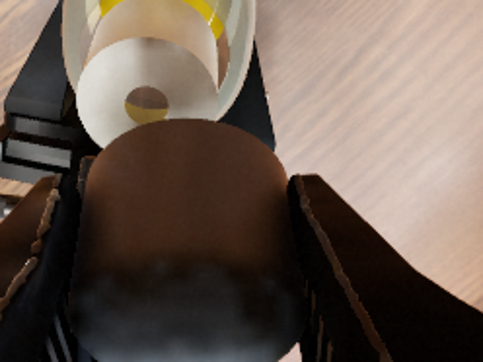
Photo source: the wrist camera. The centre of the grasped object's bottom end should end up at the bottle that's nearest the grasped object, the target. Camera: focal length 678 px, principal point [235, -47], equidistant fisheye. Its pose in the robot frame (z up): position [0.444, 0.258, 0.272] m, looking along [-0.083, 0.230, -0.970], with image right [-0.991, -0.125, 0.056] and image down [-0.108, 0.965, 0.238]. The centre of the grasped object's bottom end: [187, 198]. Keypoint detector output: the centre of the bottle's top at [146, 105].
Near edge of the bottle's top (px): [151, 38]
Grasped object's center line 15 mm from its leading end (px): [187, 269]
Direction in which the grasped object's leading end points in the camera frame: [-0.05, -0.38, 0.92]
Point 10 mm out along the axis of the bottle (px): [142, 132]
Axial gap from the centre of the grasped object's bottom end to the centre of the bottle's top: 21 mm
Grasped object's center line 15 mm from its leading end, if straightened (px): [187, 258]
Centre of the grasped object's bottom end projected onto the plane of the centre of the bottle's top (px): [188, 134]
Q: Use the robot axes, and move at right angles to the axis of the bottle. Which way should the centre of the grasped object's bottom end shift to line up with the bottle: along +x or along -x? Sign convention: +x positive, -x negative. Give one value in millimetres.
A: 8
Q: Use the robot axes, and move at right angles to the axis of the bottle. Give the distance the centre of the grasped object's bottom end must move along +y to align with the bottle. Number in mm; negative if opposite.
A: -5
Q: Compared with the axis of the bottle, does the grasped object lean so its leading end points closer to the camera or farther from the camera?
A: Closer
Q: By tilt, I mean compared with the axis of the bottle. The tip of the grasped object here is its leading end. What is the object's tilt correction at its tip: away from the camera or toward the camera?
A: The tip needs 8° away from the camera.
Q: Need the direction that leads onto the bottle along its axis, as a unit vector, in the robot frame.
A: [0.00, 0.00, -1.00]
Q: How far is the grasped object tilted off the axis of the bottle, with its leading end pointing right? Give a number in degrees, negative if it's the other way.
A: -1
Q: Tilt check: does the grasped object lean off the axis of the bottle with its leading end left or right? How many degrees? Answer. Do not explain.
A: 1 degree left
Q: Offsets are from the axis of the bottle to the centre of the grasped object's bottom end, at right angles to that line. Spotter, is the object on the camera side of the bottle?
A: No
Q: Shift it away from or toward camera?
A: Toward
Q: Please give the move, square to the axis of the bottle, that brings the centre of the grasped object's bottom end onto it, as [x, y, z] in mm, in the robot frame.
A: [8.2, -5.1, 0.0]
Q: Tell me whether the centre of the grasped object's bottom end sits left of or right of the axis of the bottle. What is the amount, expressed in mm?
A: 8 mm right
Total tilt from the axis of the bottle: 9 degrees
